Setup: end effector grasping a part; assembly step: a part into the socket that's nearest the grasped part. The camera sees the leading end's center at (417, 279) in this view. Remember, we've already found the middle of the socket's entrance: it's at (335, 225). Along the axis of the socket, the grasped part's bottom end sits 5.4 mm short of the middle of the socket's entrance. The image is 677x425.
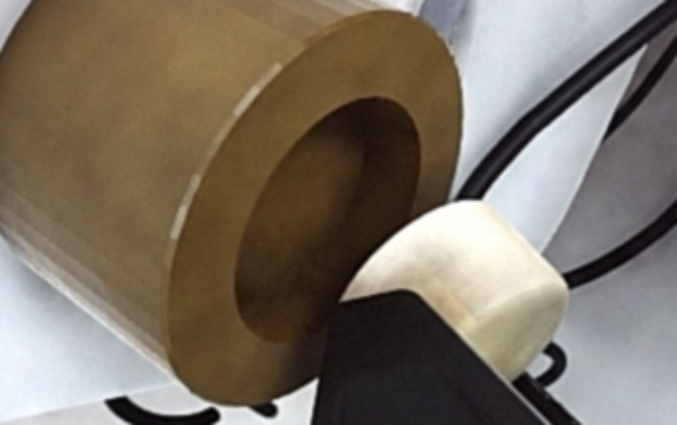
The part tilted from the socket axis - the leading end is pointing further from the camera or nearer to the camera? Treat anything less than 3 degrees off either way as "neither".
neither
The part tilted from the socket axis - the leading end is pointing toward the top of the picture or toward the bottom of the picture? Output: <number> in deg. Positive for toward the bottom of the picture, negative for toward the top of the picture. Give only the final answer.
-15.6
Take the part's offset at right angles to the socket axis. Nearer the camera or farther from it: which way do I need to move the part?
Nearer the camera.
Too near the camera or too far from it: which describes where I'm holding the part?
Too far from it.
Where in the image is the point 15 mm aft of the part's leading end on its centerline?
(482, 353)
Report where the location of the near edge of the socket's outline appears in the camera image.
(265, 183)
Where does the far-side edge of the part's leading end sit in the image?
(452, 301)
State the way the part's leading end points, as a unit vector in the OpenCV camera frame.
[-0.59, -0.69, 0.41]
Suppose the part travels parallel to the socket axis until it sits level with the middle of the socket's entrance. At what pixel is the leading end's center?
(388, 262)
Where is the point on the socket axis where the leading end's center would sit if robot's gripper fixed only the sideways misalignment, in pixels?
(367, 245)
